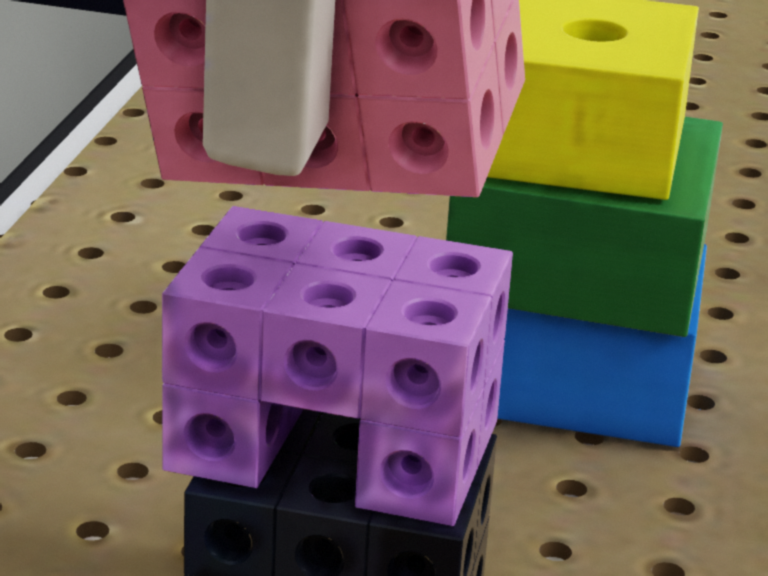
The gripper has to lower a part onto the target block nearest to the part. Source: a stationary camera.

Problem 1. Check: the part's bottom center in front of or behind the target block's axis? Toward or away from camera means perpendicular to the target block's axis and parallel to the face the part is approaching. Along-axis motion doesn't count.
behind
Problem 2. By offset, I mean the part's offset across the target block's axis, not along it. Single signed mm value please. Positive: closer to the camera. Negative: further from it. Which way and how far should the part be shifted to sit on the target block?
1.7
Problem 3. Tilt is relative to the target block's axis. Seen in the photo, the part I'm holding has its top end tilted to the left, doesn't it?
Yes
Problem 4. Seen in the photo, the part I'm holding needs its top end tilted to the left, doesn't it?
No
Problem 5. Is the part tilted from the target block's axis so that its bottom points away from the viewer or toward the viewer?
away
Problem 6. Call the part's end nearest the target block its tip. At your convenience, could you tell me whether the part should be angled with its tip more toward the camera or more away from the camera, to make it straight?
Toward
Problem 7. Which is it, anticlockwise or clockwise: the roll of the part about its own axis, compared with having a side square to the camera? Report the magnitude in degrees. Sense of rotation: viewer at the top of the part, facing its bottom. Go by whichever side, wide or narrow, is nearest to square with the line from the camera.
20.2 degrees clockwise
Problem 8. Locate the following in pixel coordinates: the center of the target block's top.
(342, 270)
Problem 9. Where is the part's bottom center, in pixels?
(347, 129)
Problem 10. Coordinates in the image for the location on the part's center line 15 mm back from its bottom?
(337, 59)
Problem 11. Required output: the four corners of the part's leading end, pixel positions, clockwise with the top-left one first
(231, 69), (525, 80), (479, 198), (160, 181)
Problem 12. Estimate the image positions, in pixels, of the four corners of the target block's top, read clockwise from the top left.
(230, 203), (515, 250), (470, 346), (159, 292)
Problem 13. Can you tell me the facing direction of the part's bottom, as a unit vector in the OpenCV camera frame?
[0.11, 0.80, 0.59]
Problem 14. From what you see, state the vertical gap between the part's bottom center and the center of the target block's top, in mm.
28.8
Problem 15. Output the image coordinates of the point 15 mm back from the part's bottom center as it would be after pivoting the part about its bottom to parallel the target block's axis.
(350, 54)
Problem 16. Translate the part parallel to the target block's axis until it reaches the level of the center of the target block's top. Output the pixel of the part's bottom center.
(340, 266)
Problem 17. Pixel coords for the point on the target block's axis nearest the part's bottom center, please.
(349, 133)
